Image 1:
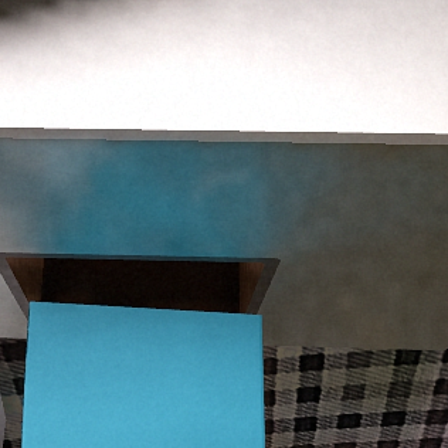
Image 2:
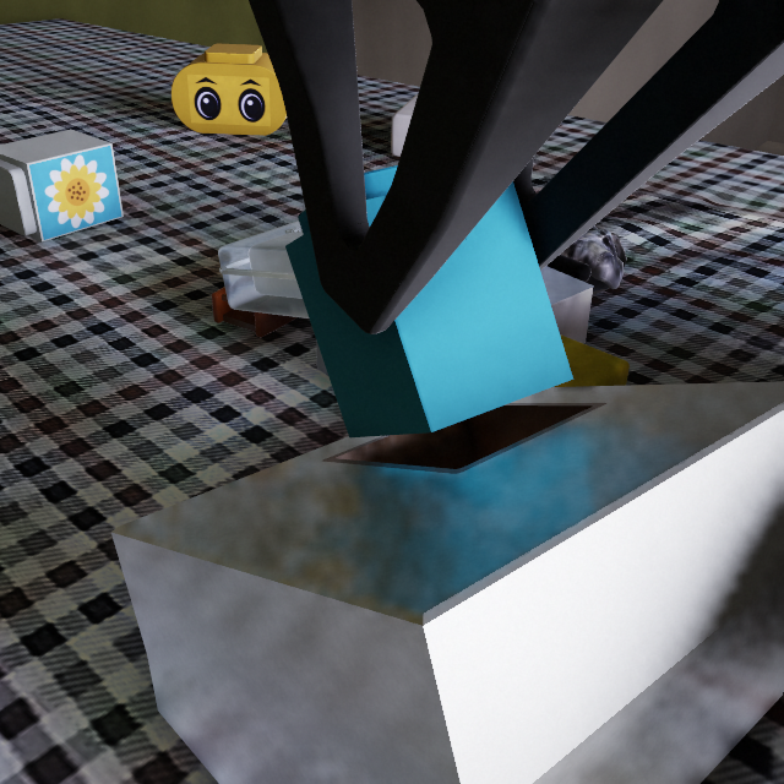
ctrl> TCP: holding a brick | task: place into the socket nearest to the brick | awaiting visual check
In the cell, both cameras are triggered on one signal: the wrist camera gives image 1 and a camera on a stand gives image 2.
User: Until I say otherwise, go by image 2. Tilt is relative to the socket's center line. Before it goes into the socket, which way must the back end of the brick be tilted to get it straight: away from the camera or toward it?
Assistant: The back end must be tilted 5° toward the camera.
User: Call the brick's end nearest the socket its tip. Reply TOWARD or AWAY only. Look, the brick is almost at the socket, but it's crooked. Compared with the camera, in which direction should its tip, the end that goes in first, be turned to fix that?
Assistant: AWAY
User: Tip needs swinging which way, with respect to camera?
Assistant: Away from the camera.
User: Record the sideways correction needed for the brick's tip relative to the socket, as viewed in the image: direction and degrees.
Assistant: Left, 4°
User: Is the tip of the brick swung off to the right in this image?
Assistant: Yes.
